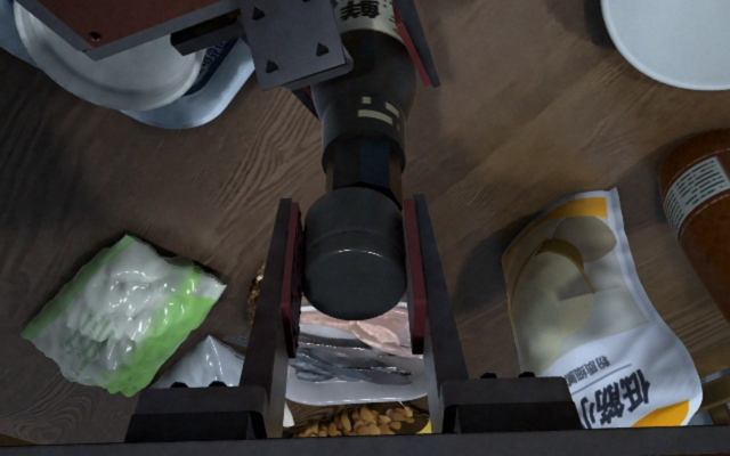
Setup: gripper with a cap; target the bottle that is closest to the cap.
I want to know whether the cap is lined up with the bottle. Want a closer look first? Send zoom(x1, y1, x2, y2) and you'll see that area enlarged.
zoom(240, 110, 470, 340)
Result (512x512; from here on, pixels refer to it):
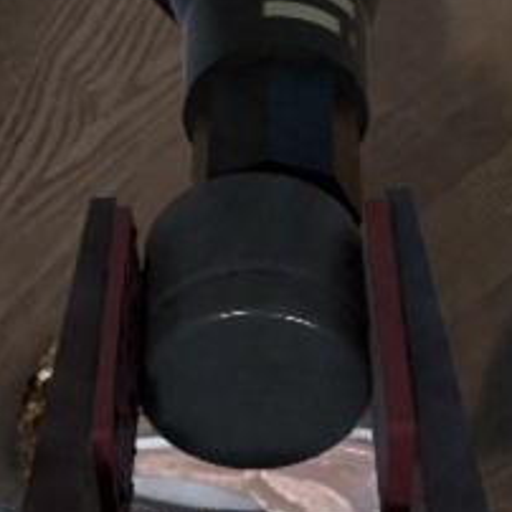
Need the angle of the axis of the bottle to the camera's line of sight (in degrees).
45
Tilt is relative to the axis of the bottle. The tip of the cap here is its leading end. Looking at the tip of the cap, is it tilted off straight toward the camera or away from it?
Away
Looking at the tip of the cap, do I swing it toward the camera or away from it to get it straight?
Toward
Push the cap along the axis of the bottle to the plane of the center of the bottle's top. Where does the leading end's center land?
[255, 210]
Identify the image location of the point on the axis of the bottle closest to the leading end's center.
[274, 275]
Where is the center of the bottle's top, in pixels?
[274, 225]
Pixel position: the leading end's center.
[254, 261]
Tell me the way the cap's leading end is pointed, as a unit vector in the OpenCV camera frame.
[-0.02, -0.64, 0.76]
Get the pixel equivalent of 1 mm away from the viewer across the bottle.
4.8
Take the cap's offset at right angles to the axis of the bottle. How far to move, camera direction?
2.9 mm away from the camera.
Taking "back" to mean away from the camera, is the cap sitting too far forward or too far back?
too far forward
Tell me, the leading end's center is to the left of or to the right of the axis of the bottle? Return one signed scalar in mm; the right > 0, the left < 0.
-2.9
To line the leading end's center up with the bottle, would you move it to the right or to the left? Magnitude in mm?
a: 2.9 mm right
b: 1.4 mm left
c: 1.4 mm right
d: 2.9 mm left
a
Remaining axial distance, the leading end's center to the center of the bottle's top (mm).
10.2 mm
